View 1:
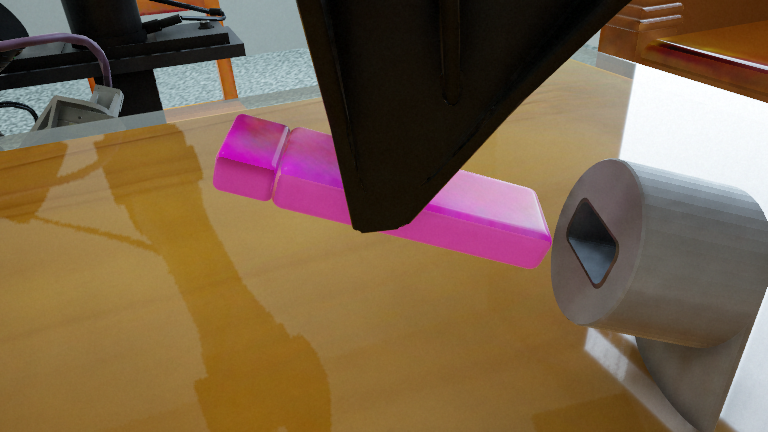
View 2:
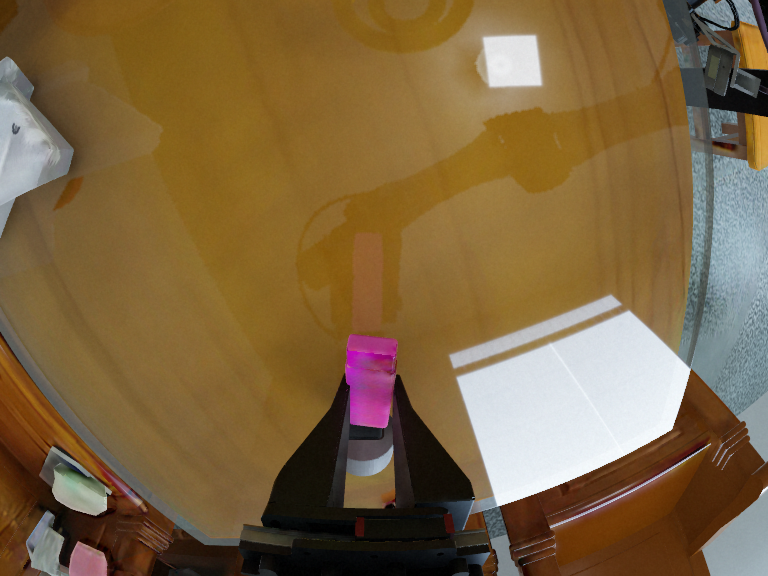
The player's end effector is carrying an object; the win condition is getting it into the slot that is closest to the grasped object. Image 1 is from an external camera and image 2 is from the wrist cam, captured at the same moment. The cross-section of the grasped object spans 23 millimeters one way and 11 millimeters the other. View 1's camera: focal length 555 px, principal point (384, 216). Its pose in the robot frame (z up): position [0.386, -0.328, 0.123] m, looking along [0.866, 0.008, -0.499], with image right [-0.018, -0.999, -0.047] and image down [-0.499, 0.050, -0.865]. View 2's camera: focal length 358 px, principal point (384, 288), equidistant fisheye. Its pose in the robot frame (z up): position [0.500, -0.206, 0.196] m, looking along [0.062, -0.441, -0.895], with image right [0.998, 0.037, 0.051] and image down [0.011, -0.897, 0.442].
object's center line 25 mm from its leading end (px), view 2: (369, 401)
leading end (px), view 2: (368, 419)
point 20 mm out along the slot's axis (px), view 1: (514, 224)
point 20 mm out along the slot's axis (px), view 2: (362, 416)
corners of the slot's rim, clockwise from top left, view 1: (584, 197), (619, 247), (596, 289), (566, 235)
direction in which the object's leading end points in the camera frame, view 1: [0.96, 0.24, 0.15]
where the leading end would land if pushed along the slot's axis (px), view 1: (582, 239)
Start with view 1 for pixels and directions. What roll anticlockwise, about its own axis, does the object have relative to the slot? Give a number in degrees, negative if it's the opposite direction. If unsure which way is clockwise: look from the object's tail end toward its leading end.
-8
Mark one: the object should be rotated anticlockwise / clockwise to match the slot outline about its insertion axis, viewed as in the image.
anticlockwise
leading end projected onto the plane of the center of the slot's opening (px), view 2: (368, 427)
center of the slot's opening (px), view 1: (590, 240)
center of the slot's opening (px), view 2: (362, 430)
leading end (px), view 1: (538, 229)
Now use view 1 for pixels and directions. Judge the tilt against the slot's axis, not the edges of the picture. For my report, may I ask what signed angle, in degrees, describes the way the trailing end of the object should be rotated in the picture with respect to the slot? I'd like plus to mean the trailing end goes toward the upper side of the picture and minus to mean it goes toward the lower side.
-2°
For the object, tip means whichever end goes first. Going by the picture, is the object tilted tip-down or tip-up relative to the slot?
tip-down
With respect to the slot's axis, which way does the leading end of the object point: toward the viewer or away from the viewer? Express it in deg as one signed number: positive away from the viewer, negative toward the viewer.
1
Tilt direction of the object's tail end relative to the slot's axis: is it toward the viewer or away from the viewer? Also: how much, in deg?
1 degree toward
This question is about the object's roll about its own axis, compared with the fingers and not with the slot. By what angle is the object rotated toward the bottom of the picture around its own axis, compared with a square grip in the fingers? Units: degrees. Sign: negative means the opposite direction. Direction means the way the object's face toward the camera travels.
6
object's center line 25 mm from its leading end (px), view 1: (444, 205)
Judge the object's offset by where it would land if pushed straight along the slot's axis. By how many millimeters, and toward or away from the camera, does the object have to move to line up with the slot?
3.9 mm toward the camera.
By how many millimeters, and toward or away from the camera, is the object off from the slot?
3.9 mm away from the camera.
